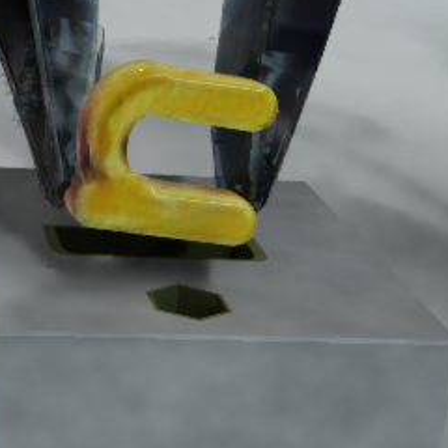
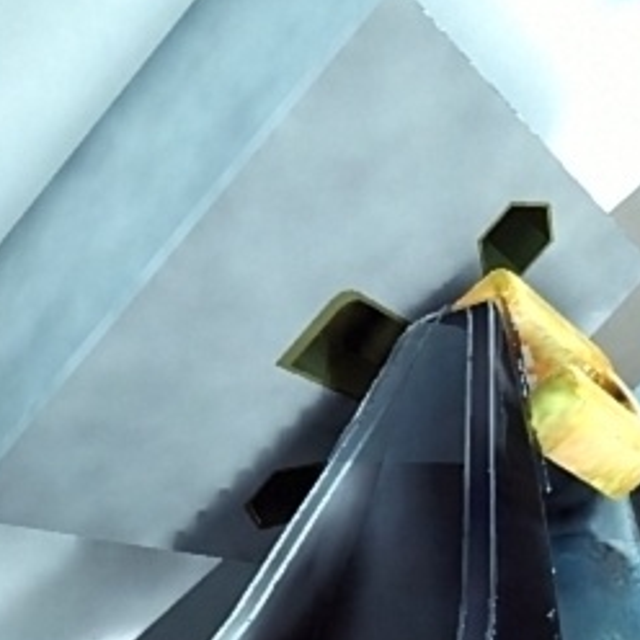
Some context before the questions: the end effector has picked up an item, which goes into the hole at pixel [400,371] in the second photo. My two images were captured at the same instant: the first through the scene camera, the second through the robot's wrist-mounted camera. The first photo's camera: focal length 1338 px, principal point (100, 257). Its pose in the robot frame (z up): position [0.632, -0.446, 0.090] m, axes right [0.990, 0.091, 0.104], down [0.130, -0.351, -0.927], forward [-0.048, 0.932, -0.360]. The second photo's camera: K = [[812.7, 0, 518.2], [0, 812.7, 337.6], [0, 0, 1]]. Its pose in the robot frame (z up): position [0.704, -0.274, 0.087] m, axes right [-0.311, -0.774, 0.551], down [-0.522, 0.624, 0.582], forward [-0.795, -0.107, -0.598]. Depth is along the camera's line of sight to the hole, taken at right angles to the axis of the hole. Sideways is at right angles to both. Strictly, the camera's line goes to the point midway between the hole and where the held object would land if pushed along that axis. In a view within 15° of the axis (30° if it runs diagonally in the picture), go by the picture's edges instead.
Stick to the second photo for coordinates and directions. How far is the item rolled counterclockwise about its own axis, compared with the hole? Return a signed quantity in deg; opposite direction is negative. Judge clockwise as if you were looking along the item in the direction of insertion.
-1
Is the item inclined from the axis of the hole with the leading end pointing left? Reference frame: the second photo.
no
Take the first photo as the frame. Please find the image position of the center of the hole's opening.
(155, 242)
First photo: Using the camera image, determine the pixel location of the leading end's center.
(156, 233)
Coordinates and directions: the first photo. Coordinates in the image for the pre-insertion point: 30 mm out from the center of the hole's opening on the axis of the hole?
(182, 30)
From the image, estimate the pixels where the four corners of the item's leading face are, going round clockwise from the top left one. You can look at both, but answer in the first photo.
(63, 215), (236, 239), (250, 252), (71, 228)
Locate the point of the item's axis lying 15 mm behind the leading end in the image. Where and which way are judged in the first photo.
(178, 117)
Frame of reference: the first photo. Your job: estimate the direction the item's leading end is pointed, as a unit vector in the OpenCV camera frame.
[-0.17, 0.96, 0.22]
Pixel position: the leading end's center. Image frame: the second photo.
(529, 325)
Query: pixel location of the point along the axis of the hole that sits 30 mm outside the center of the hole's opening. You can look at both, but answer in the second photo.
(547, 562)
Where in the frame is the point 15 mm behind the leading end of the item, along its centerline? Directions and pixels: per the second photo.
(590, 417)
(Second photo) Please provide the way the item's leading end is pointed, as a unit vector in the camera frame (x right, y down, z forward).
[-0.41, -0.64, 0.65]
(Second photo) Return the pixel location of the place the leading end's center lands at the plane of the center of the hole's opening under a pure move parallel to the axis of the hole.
(497, 292)
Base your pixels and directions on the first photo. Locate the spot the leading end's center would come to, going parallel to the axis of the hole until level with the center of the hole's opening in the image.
(150, 281)
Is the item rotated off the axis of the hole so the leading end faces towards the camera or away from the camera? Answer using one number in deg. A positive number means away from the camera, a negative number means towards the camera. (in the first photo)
-9
